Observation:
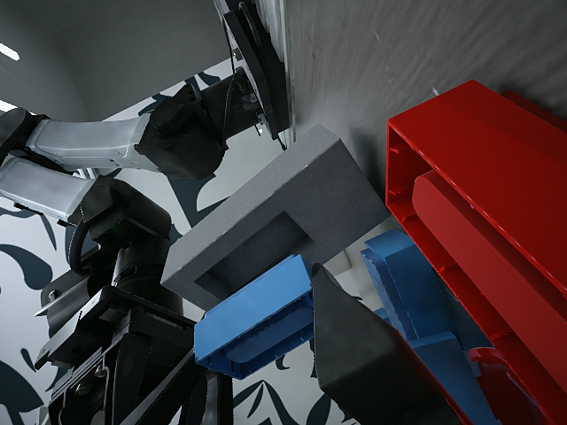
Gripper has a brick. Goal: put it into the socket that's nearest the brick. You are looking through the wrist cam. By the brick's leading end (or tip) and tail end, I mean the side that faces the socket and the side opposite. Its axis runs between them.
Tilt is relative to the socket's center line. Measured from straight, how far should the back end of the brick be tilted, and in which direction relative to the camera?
6°, toward the camera
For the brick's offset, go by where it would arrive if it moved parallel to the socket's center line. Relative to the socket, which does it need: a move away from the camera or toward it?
toward
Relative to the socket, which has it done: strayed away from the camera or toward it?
away
